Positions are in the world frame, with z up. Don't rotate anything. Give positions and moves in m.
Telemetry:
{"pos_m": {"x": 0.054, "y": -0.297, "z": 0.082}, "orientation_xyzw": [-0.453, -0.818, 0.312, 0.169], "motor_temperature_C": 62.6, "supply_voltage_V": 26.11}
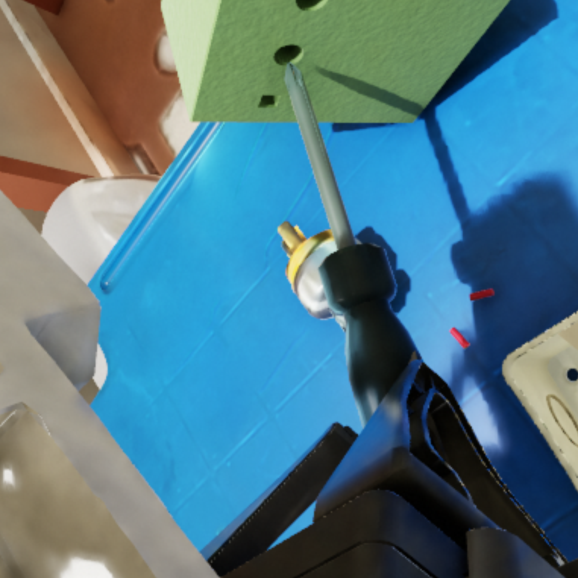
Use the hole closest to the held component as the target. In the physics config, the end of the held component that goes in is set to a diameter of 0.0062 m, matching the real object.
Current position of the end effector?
{"x": 0.054, "y": -0.297, "z": 0.082}
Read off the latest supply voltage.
26.11 V
